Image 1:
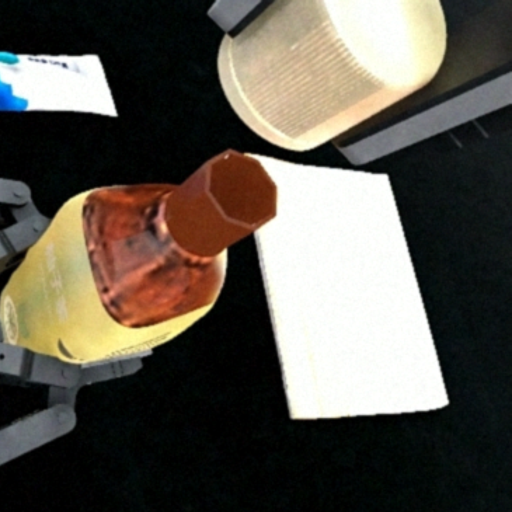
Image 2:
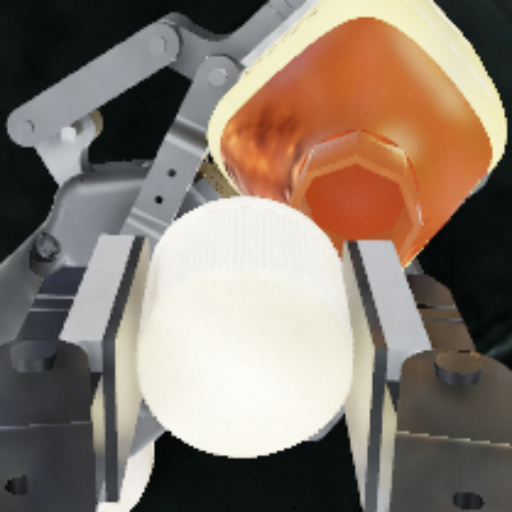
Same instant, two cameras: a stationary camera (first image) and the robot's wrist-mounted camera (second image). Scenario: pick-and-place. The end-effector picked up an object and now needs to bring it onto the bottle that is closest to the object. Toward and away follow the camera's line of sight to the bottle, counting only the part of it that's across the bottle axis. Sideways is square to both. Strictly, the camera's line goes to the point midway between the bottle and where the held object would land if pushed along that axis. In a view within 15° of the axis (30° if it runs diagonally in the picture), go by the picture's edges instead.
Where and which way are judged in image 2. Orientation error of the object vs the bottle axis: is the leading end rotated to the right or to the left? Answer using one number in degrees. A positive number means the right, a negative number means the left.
-7
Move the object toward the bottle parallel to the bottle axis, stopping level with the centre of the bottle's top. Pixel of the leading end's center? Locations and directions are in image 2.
x=266, y=226
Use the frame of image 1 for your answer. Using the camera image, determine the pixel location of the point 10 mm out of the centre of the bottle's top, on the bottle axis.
x=267, y=171
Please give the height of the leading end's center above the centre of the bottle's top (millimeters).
31 mm
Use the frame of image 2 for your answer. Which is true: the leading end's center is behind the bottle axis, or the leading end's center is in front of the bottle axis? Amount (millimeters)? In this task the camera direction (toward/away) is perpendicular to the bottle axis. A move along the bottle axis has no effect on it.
behind, 4 mm
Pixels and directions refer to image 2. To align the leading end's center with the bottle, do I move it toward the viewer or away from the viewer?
toward
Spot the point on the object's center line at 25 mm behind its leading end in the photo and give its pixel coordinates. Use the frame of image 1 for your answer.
x=387, y=6
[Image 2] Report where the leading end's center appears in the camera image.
x=246, y=286
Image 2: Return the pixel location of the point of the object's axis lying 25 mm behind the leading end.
x=245, y=368
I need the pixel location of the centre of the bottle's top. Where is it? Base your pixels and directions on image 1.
x=242, y=189
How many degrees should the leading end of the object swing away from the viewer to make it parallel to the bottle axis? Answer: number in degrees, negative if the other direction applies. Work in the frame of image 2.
4
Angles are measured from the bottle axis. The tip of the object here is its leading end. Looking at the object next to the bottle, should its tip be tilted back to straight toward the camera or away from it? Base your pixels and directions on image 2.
Its tip should be tilted back away from the camera.
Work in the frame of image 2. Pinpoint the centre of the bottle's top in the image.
x=353, y=221
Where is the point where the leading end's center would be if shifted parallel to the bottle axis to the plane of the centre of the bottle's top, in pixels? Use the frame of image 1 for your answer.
x=195, y=158
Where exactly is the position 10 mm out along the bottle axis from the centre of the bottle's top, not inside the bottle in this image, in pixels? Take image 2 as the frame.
x=351, y=239
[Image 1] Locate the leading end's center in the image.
x=275, y=83
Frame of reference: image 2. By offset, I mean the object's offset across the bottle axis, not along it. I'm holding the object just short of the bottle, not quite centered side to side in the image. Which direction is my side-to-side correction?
Rightward.
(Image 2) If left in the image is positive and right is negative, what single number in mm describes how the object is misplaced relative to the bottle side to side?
+15 mm
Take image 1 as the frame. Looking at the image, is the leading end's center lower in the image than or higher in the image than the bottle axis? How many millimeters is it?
higher, 15 mm
